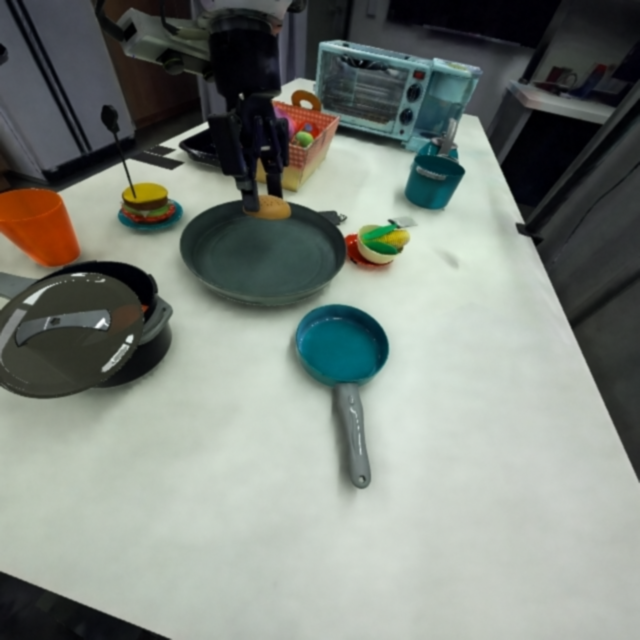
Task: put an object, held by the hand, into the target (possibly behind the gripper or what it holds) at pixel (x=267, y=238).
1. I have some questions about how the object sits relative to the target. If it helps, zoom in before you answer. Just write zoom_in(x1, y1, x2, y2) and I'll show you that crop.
zoom_in(110, 100, 420, 410)
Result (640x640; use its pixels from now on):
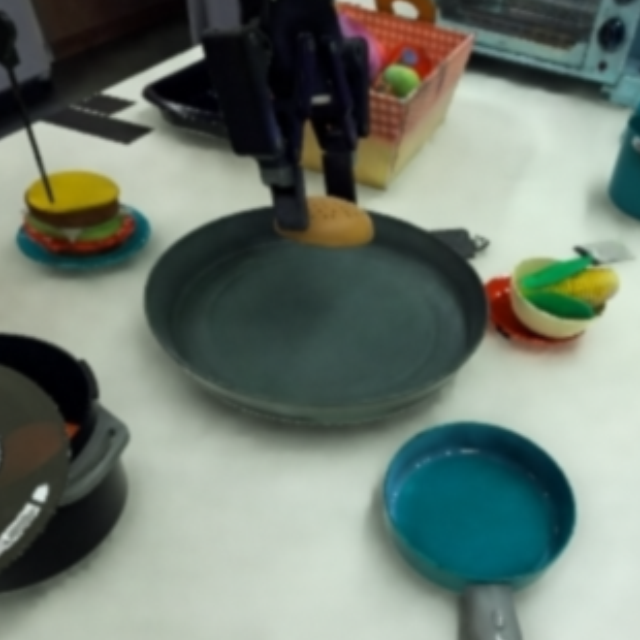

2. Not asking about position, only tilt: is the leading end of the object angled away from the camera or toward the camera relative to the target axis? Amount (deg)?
14 degrees toward
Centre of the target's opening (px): [325, 286]
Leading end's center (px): [324, 232]
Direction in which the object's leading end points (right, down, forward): [-0.15, 0.81, 0.57]
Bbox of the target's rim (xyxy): [148, 205, 486, 402]
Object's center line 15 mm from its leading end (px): [325, 209]
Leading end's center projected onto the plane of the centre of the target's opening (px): [325, 284]

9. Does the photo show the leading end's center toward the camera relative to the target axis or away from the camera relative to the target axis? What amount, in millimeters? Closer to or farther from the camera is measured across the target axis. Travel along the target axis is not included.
Unclear from this view: probably between 2 mm toward and 9 mm away. A closer look or another angle would help.

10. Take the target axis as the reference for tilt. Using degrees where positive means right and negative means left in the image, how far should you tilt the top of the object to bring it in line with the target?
-4°

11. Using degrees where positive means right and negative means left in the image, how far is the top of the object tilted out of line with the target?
4°
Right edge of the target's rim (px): [484, 291]
